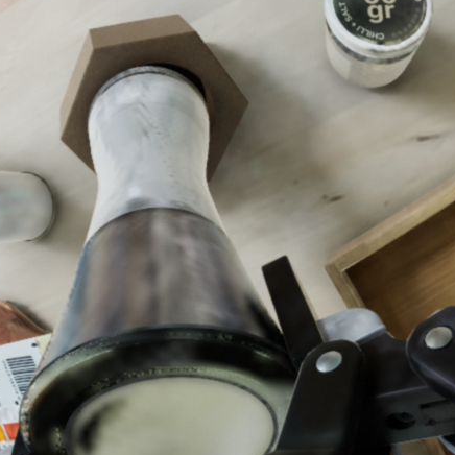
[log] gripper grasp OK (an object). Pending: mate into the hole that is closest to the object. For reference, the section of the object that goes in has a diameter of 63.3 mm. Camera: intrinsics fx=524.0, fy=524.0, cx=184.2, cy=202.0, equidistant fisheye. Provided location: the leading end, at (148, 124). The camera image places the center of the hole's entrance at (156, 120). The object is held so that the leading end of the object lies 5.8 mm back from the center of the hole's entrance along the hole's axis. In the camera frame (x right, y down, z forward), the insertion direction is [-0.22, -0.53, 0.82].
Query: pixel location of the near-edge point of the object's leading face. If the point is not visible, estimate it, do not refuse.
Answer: (126, 69)
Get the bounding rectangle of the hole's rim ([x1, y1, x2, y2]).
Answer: [96, 63, 214, 173]
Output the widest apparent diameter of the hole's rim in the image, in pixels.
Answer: 120
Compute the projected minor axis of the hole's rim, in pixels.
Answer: 107
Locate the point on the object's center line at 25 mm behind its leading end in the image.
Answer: (149, 143)
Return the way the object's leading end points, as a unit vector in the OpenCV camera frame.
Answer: [-0.08, -0.48, 0.87]
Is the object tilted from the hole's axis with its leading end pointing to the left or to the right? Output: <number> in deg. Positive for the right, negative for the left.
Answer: 6
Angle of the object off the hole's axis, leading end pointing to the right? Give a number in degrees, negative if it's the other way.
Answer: 6
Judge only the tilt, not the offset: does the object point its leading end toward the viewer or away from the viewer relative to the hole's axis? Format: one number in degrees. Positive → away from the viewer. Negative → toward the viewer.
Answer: 6
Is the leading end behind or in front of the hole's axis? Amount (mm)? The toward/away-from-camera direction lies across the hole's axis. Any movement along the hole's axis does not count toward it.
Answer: 2.2 mm in front
